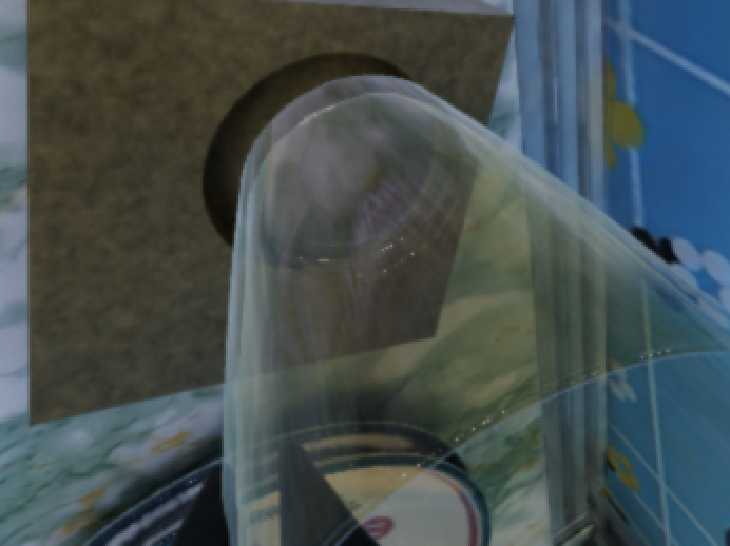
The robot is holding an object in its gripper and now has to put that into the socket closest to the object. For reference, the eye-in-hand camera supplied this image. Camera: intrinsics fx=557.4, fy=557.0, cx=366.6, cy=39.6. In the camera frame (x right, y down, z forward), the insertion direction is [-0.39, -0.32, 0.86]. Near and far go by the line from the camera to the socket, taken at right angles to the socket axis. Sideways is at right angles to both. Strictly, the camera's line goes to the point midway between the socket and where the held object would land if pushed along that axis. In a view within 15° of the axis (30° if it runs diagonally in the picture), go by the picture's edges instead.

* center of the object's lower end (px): x=354, y=173
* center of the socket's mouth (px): x=327, y=165
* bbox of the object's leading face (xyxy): [242, 72, 455, 261]
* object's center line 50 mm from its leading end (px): x=426, y=323
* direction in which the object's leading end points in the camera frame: [-0.30, -0.37, 0.88]
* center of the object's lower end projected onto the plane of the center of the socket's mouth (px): x=348, y=165
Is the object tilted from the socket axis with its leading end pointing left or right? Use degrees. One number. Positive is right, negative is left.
+6
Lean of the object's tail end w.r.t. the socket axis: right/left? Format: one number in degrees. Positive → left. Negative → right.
+6
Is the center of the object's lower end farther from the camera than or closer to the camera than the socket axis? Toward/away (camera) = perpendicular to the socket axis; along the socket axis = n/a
farther
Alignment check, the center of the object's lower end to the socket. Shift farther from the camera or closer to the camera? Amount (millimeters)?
closer, 4.0 mm
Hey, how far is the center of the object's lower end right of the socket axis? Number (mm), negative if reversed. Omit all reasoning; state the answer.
+4.9
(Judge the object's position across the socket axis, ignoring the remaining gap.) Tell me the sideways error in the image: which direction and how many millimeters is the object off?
Right, 4.9 mm
